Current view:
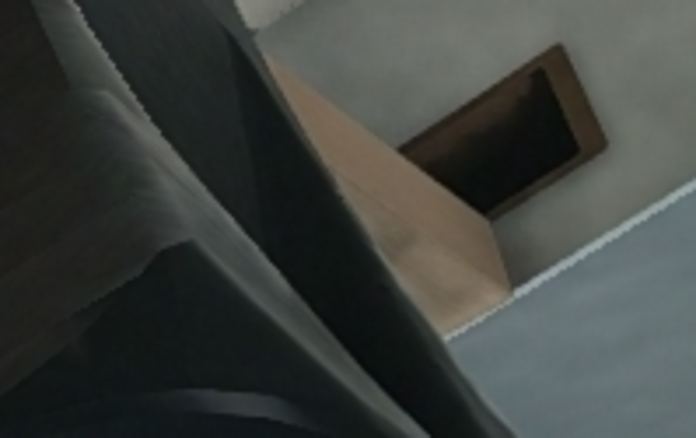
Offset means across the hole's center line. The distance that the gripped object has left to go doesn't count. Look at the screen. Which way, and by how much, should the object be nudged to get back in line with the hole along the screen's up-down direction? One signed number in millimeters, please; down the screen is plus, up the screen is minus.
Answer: -11 mm
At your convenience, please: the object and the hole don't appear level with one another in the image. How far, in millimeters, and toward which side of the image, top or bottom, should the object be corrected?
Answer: Toward the top, 11 mm
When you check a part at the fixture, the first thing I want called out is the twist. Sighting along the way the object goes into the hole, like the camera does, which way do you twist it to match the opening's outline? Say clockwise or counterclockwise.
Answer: counterclockwise
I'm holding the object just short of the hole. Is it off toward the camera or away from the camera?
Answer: It's off toward the camera.
